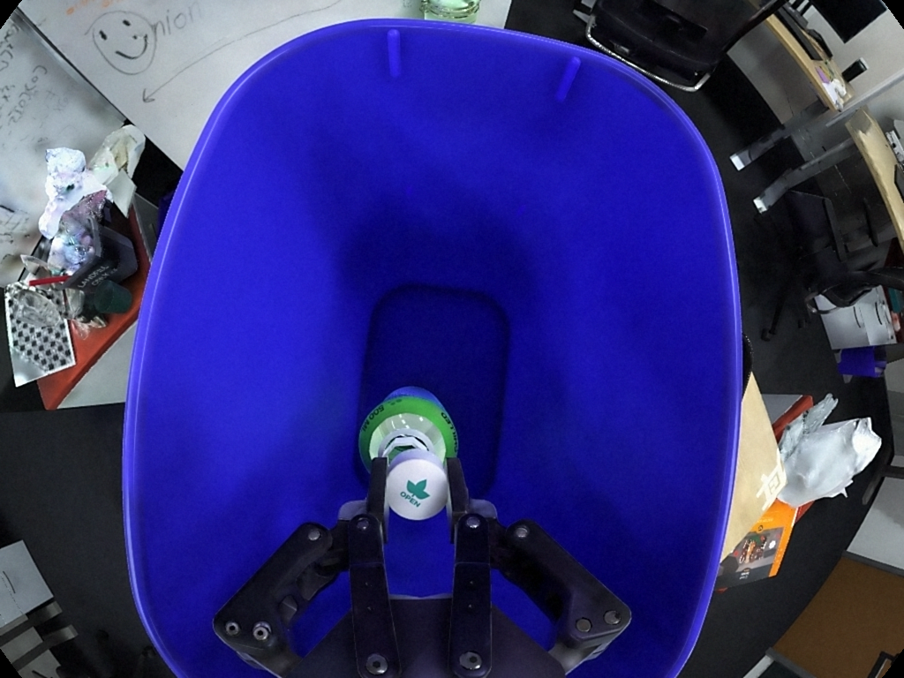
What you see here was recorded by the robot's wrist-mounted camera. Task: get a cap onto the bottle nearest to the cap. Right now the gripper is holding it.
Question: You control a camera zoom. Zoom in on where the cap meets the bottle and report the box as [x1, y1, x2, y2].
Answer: [340, 400, 470, 530]
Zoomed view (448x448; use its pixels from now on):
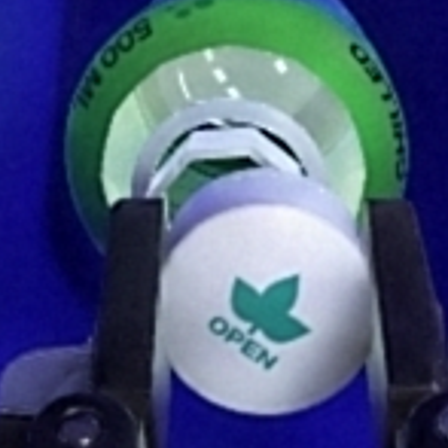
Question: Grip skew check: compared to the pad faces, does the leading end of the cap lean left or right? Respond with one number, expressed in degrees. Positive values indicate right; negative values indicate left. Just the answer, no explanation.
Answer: 0
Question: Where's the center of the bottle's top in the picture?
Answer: (226, 224)
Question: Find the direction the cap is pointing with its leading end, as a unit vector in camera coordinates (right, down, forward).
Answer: [-0.10, 0.07, 0.99]
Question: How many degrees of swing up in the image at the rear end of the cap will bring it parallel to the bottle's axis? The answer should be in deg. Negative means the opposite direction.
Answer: 1
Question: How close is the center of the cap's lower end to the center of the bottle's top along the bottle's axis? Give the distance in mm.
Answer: Unclear when looking along the axis: about 0 to 8 mm. A side view would settle it.
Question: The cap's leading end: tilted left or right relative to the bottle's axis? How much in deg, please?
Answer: left, 1°
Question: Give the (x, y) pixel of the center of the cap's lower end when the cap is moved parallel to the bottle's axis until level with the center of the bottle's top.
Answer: (264, 258)
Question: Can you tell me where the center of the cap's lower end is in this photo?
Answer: (264, 267)
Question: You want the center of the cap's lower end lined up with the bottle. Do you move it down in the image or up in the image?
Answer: up
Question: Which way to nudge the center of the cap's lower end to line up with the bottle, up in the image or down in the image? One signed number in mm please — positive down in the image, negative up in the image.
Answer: -5
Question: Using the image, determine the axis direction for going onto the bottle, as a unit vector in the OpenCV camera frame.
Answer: [-0.09, 0.09, 0.99]
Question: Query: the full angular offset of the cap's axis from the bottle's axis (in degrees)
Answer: 1°
